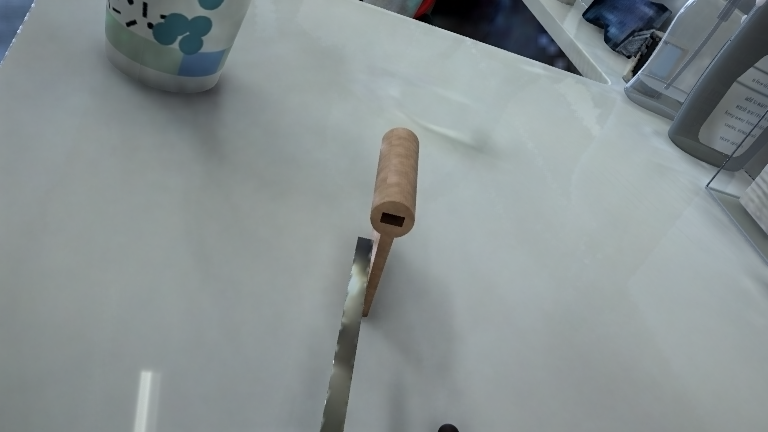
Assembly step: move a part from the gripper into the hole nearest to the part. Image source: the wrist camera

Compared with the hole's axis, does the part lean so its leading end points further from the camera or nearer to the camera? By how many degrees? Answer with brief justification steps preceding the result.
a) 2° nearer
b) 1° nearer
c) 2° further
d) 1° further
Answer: If it were straight, the part would be seen about 36° from end-on
It's seen about 34° from end-on
Its rear end leans 36 - 34 = 2° nearer to the camera, so its leading end points further from the camera
Answer: c
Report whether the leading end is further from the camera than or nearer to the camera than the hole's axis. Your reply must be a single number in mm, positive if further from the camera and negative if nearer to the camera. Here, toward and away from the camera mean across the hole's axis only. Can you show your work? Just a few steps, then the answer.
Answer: Leading end at x=365, y=240, hole at x=392, y=219
Gap along the axis ≈ 8.9 mm
Pushed straight in, it lands at x=367, y=226
Its miss has a component of 10.0 px further from the camera
Scale that way ≈ 2.2 px/mm
Offset = 10.0 / 2.2 = 4.5 mm
Answer: +4.5
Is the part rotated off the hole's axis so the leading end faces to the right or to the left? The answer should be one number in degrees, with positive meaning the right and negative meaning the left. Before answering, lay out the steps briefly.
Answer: Leading end at x=365, y=240
50 mm back along its center line: x=349, y=330
If it were straight, that would be at x=350, y=334
The difference has a component of 1.9 px to the left
At about 3.26 px/mm, that's 1.9 / 3.26 = 0.6 mm
Its rear end leans asin(0.6 / 50) = 1° that way, so its leading end points to the right
Answer: +1
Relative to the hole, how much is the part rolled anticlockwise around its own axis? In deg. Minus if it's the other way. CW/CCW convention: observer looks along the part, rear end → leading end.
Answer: +1
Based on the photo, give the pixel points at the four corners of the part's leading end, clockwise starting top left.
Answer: x=358, y=236, x=374, y=240, x=372, y=244, x=357, y=240
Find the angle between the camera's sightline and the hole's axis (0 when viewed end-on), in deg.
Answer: 34°
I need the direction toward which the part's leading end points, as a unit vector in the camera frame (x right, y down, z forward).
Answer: [0.08, -0.52, 0.85]
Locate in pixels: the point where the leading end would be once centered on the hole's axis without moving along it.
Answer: x=390, y=233
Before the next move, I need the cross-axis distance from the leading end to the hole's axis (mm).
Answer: 10.0 mm
